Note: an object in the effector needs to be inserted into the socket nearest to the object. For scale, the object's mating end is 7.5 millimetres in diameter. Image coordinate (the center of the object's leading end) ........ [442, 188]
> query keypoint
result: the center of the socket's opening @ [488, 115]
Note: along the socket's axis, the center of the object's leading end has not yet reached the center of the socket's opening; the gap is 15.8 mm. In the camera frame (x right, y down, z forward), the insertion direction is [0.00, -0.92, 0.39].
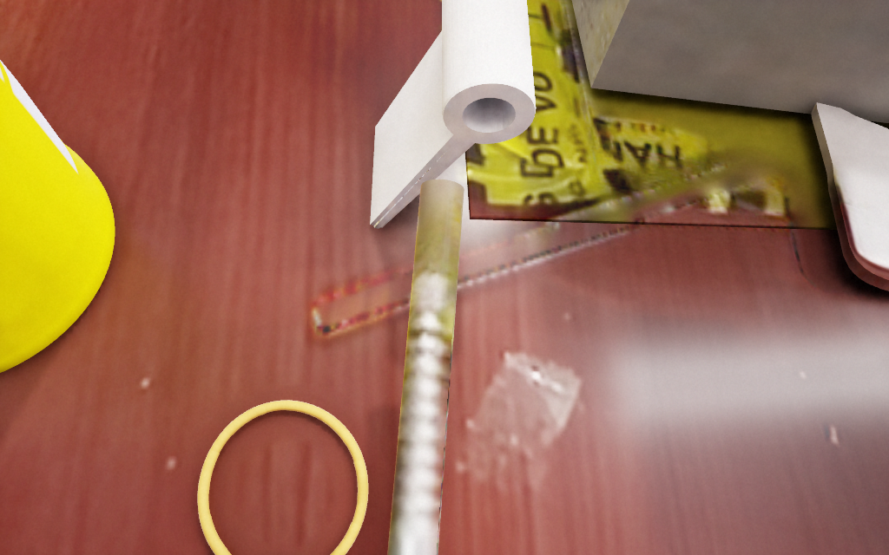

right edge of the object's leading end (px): [464, 189]
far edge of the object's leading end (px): [443, 196]
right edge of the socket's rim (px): [515, 114]
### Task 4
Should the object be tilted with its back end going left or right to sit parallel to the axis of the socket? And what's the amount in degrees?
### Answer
right, 5°
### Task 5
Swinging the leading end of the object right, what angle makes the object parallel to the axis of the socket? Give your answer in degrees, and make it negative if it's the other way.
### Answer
-5
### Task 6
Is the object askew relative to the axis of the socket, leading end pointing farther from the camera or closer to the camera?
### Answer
closer
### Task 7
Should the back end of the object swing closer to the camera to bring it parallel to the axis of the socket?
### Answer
yes
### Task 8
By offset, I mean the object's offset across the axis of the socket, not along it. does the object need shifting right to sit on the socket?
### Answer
yes
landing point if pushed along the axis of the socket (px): [442, 113]
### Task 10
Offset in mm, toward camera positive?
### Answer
1.2 mm
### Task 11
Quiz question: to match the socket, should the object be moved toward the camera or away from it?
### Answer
Away from it
